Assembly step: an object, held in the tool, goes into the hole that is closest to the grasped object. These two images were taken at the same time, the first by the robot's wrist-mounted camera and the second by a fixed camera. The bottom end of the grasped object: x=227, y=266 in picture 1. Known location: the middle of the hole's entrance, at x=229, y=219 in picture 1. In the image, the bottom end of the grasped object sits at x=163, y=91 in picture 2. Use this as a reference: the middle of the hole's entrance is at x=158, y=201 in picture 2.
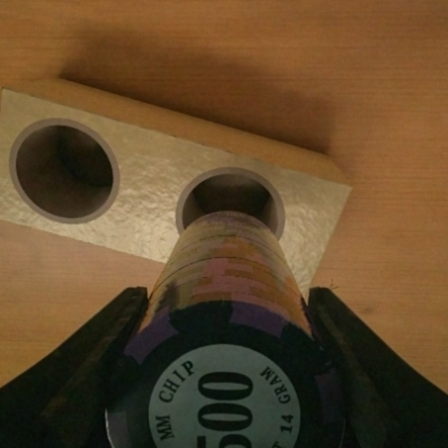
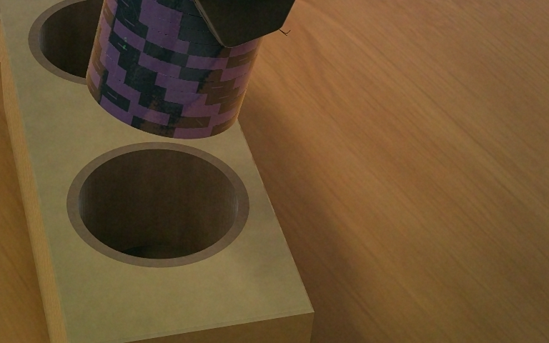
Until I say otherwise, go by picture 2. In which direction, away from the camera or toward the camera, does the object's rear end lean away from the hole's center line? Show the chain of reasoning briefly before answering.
Leading end at x=163, y=91
20 mm back along its center line: x=182, y=25
If it were straight, that would be at x=165, y=27
The difference has a component of 4.4 px away from the camera
At about 2.39 px/mm, that's 4.4 / 2.39 = 1.8 mm
Its rear end leans asin(1.8 / 20) = 5° that way, so its leading end points toward the camera
So: Away
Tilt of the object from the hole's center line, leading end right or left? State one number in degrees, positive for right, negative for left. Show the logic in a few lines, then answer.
Leading end at x=163, y=91
20 mm back along its center line: x=182, y=25
If it were straight, that would be at x=165, y=27
The difference has a component of 17.0 px right
At about 4.09 px/mm, that's 17.0 / 4.09 = 4.2 mm
Its rear end leans asin(4.2 / 20) = 12° that way, so its leading end points left
So: -12
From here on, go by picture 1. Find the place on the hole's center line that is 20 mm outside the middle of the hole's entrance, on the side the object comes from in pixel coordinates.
x=228, y=241
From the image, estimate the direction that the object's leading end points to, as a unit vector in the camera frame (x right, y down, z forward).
[0.02, -0.08, 1.00]
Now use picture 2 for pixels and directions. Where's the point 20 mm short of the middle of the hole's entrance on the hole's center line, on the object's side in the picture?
x=160, y=146
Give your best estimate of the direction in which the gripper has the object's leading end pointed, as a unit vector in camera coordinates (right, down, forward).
[-0.28, 0.78, 0.56]
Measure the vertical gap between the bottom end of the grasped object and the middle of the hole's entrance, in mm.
38.2
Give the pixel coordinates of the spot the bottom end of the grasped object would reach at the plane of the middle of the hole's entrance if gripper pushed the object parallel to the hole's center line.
x=160, y=200
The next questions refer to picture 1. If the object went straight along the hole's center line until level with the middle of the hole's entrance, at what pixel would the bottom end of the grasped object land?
x=229, y=218
